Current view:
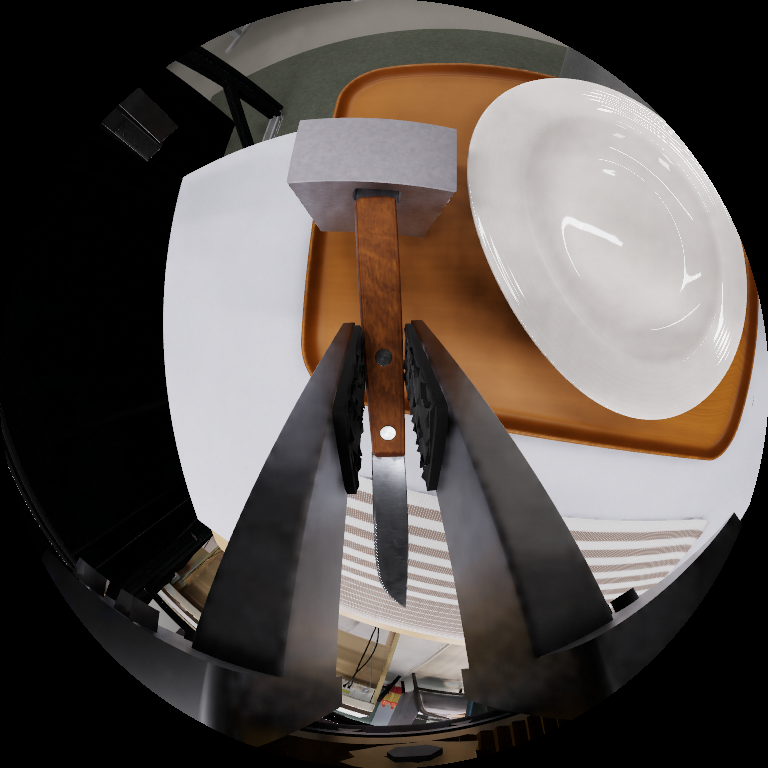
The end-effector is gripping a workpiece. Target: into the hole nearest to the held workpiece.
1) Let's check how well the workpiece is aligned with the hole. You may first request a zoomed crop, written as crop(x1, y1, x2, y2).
crop(280, 140, 490, 350)
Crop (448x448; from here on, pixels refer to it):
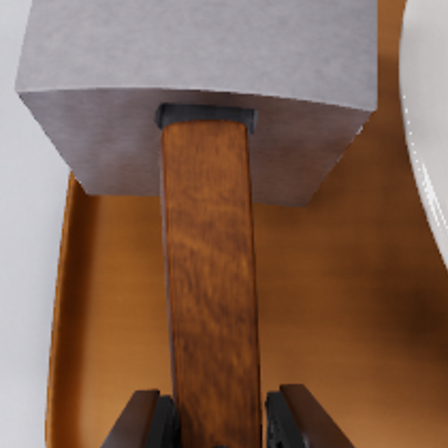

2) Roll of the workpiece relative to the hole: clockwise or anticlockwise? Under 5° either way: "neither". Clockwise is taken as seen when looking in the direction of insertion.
neither

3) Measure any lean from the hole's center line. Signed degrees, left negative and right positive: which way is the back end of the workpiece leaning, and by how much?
+7°

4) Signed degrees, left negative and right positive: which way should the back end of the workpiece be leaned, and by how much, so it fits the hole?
-7°

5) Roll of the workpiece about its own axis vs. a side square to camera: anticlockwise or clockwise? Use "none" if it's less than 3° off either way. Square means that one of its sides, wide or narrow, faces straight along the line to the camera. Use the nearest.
none

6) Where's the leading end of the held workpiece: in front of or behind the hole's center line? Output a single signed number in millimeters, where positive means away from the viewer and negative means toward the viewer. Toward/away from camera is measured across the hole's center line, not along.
-1.8

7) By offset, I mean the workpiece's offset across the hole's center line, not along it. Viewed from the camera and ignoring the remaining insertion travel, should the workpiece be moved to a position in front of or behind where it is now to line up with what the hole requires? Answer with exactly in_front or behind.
behind

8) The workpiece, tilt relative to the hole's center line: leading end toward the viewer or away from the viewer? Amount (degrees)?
7° away

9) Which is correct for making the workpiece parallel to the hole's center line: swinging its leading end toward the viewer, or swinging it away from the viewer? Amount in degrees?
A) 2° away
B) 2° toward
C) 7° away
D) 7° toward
D
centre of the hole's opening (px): (204, 119)
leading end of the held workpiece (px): (201, 130)
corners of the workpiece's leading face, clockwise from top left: (156, 121), (244, 115), (243, 140), (162, 145)
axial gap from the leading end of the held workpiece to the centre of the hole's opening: 3.3 mm
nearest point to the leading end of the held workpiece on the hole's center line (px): (203, 134)
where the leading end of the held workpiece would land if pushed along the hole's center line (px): (202, 114)
